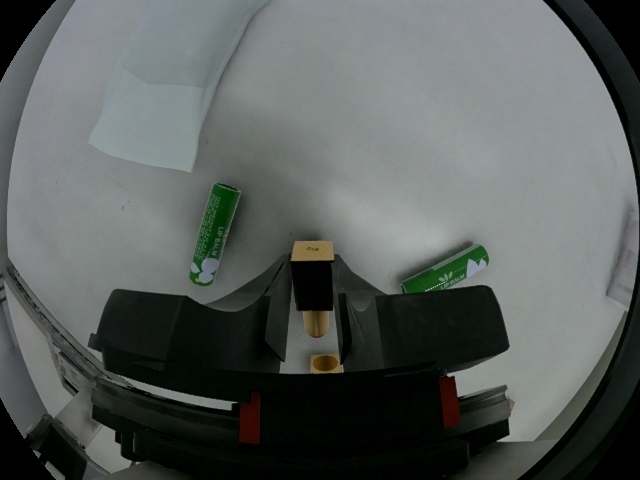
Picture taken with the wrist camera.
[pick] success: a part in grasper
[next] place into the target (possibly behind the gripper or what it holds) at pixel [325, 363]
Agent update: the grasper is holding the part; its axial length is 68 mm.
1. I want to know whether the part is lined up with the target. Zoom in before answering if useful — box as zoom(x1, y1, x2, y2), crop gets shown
zoom(220, 210, 420, 410)
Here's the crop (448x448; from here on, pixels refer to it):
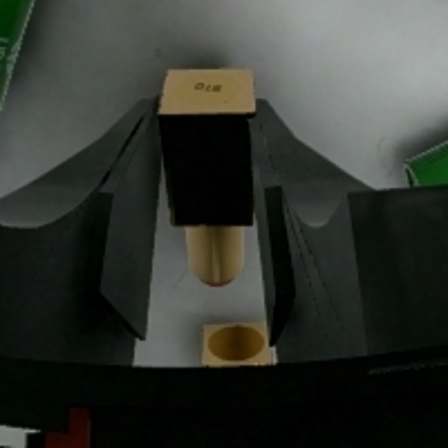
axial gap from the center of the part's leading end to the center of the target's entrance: 2.73 cm
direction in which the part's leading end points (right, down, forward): [0.03, 0.89, 0.45]
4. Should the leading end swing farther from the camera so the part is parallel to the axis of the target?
no
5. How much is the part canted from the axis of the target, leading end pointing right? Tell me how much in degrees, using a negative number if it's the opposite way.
-1
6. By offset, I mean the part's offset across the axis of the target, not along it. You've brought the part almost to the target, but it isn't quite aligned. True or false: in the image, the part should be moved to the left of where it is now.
False
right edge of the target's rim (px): (264, 340)
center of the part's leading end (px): (216, 273)
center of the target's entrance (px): (236, 342)
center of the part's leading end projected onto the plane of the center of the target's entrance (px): (221, 337)
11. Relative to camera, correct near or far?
Near
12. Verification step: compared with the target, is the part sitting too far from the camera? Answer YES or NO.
YES
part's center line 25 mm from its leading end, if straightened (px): (212, 205)
